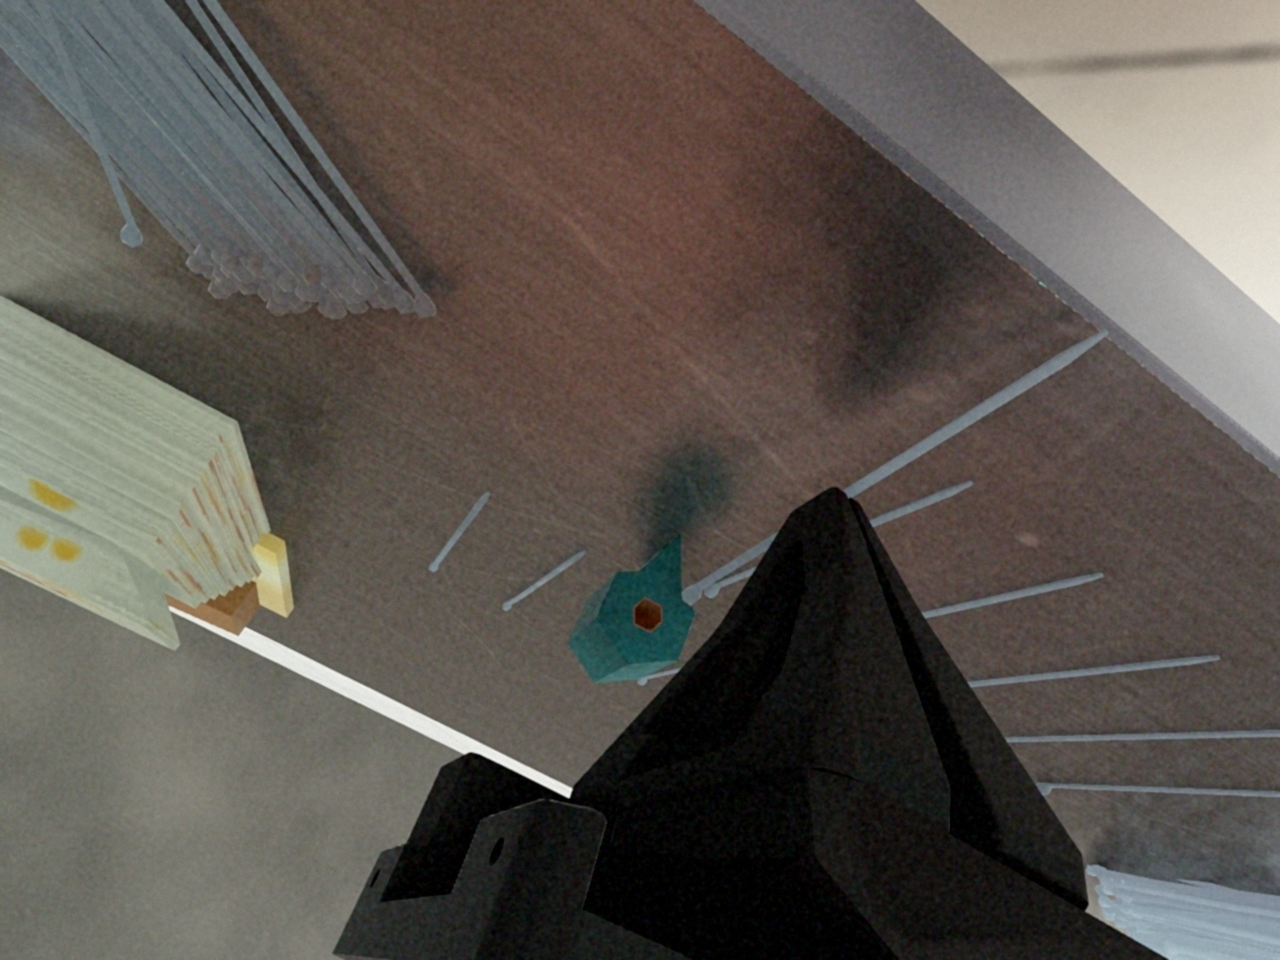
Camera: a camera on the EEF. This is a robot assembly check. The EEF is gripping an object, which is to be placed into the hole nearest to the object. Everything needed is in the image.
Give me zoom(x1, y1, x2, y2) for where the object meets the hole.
zoom(600, 530, 790, 720)
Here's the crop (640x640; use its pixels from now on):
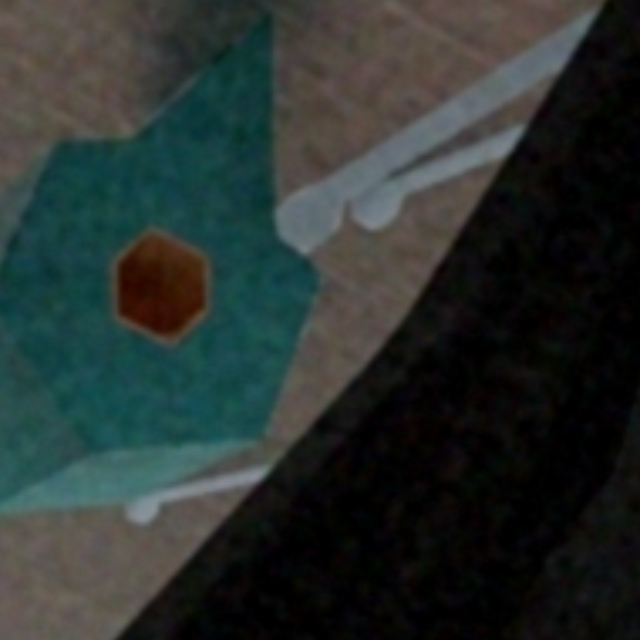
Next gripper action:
Swing the object's rear end 13 deg to the left and 8 deg toward the bottom of the picture, pivoting on its leading end. Shift the object 3 mm to the left. Then guide it straight in.
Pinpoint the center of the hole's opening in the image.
(161,286)
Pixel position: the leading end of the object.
(288,230)
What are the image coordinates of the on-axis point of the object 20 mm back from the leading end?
(440,136)
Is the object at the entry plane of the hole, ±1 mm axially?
No
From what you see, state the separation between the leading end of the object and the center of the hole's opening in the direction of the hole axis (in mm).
24
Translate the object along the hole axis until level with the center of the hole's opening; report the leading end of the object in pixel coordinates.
(189,296)
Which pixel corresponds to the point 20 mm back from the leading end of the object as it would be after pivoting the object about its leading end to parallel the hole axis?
(390,163)
